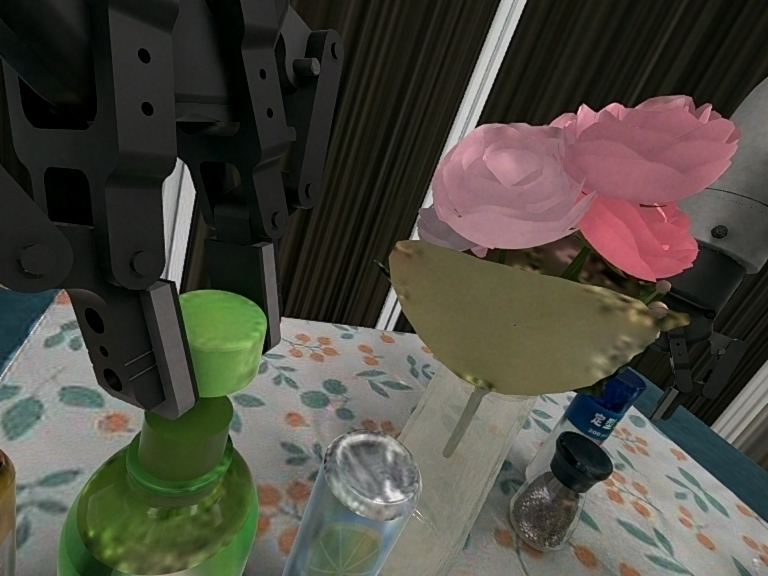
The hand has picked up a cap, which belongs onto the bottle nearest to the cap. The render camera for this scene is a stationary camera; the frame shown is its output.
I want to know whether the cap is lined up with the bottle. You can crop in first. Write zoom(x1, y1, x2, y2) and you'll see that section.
zoom(100, 300, 330, 530)
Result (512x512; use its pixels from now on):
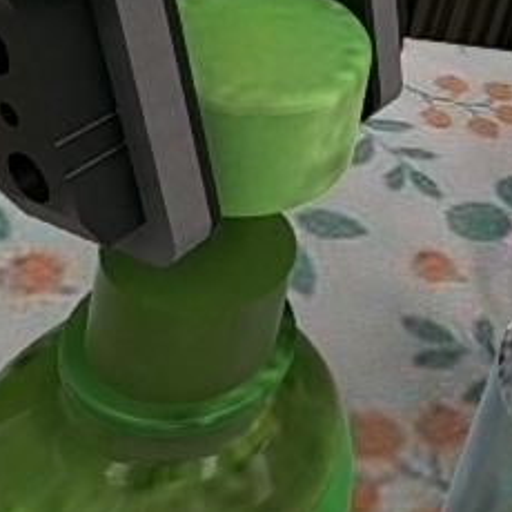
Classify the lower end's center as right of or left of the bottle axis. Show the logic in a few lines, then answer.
Lower end at [244, 138], bottle at [202, 244]
Gap along the axis ≈ 19.1 mm
Pushed straight on, it lands at [222, 243]
Its miss has a component of 18.9 px right
Scale that way ≈ 7.47 px/mm
Offset = 18.9 / 7.47 = 2.5 mm
Answer: Right
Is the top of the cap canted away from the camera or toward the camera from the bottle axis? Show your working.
Lower end at [244, 138]
10 mm back along its center line: [252, 82]
If it were straight, that would be at [257, 78]
The difference has a component of 3.6 px toward the camera
At about 4.26 px/mm, that's 3.6 / 4.26 = 0.8 mm
Its top leans asin(0.8 / 10) = 5° that way, so its lower end points away from the camera
Answer: Toward
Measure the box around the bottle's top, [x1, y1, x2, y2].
[98, 184, 297, 315]
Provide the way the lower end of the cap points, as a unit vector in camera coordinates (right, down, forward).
[-0.31, 0.84, 0.46]
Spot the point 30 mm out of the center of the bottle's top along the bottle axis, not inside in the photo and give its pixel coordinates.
[237, 72]
